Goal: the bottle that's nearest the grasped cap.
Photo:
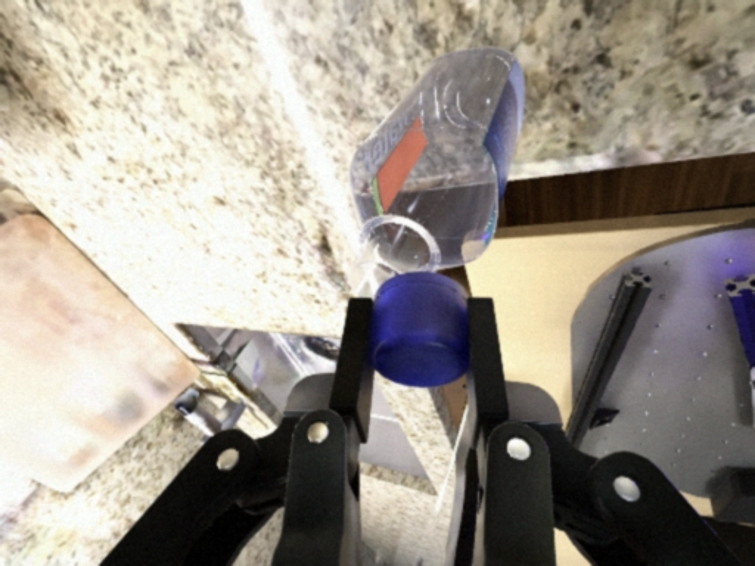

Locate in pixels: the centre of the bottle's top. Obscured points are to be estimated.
(380, 286)

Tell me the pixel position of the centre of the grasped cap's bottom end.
(421, 303)

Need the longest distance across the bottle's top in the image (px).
72 px

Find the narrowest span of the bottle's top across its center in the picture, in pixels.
46 px

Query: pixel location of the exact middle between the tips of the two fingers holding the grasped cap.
(421, 316)

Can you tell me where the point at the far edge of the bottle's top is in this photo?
(372, 306)

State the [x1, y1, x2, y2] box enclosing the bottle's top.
[346, 258, 414, 311]

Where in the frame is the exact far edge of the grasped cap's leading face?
(407, 328)

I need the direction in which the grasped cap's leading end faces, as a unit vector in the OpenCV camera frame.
[0.09, -0.75, 0.66]

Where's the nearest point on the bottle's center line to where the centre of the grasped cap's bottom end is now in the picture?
(375, 295)

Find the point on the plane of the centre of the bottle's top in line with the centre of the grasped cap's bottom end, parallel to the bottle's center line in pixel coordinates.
(424, 292)

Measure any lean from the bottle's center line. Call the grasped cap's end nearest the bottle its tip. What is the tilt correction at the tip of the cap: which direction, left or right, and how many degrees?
Right, 15°

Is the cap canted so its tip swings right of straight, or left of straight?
Left

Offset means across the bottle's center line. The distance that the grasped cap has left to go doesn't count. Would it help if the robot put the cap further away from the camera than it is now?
Yes
